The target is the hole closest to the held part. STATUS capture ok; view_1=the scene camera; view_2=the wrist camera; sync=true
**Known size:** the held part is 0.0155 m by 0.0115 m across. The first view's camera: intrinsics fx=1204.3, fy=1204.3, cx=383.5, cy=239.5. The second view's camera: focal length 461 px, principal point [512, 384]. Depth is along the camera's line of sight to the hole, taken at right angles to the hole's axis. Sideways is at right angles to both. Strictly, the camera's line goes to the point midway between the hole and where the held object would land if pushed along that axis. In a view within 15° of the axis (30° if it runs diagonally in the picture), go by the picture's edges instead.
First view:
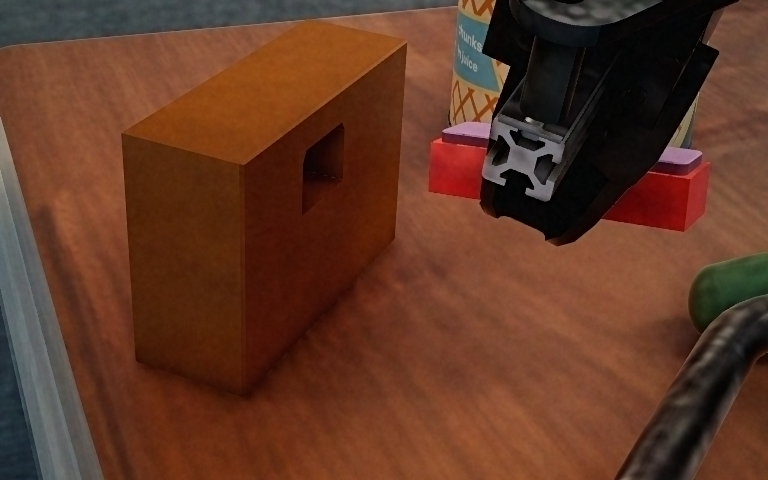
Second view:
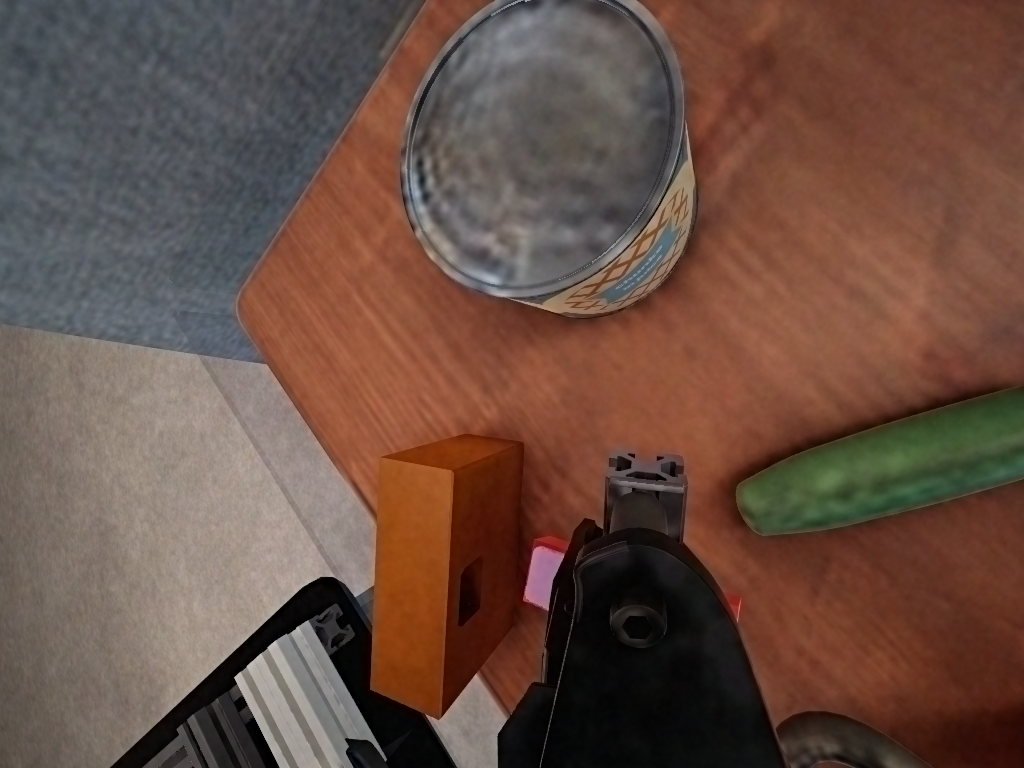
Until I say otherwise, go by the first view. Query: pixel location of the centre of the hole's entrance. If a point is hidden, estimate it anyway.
[323, 167]
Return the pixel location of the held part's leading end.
[446, 154]
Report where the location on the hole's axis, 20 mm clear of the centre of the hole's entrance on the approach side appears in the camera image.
[421, 192]
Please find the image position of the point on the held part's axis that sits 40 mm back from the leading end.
[654, 184]
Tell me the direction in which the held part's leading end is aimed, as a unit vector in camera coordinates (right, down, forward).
[-0.89, -0.16, 0.42]
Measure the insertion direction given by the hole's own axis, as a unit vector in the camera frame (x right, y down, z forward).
[-0.91, -0.25, 0.34]
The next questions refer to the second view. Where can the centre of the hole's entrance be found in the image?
[471, 590]
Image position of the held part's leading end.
[534, 567]
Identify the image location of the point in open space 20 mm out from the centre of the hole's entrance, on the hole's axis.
[536, 610]
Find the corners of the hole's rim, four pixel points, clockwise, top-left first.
[461, 571], [483, 553], [480, 608], [457, 630]
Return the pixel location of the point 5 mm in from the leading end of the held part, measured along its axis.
[552, 573]
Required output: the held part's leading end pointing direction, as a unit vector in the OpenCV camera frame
[-0.85, -0.12, 0.51]
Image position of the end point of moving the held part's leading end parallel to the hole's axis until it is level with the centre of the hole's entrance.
[469, 550]
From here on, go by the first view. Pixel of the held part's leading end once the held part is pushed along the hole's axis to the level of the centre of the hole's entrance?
[353, 132]
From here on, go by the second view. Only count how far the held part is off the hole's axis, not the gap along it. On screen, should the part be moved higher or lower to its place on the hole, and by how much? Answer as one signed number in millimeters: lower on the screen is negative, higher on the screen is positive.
-10 mm
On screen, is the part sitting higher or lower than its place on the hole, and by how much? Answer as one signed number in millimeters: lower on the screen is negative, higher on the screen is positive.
+10 mm
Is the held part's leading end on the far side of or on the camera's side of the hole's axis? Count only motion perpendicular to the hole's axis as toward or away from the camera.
Camera's side
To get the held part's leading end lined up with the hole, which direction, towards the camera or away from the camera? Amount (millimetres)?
Away, 8 mm
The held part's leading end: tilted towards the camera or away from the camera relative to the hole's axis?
Away
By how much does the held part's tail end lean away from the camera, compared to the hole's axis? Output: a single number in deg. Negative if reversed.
-5
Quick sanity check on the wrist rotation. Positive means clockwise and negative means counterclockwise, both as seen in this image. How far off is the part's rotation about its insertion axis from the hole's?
13°
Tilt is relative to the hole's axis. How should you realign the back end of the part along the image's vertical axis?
Tilt it up
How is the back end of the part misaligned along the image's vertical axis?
Tilted down
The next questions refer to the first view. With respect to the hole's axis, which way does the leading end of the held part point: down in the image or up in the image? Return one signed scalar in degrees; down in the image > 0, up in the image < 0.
5
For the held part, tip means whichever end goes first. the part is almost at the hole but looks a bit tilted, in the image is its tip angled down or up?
its tip is angled down.
